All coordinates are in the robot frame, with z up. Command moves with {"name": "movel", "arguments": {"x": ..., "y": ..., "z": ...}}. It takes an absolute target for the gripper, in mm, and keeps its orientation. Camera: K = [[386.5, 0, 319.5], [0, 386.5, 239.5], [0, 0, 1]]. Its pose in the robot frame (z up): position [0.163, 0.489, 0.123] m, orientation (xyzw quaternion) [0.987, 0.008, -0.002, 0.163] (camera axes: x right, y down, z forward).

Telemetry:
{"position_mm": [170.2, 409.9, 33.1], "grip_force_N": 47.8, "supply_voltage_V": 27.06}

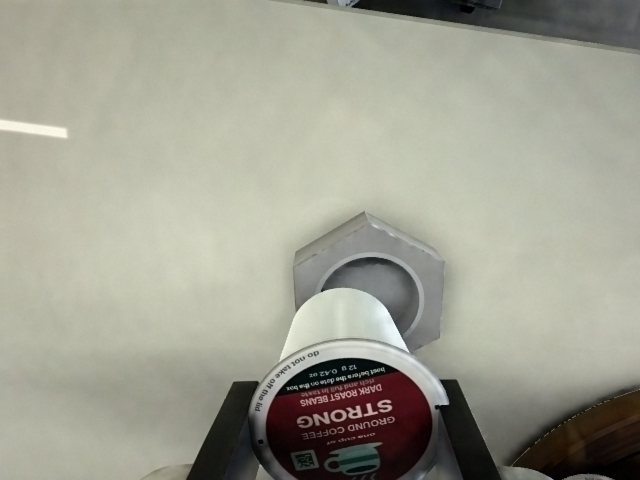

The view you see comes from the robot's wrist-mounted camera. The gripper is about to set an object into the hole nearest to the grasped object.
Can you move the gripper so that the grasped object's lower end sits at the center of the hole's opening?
{"name": "movel", "arguments": {"x": 181.2, "y": 413.4, "z": 18.4}}
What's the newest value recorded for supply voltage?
27.06 V
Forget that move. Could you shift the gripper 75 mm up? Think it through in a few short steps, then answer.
Now at [170.2, 409.9, 33.1]
Move by [0.0, 0.0, 75.0]
x: 170.2 + 0.0 = 170.2
y: 409.9 + 0.0 = 409.9
z: 33.1 + 75.0 = 108.1
=> {"name": "movel", "arguments": {"x": 170.2, "y": 409.9, "z": 108.1}}
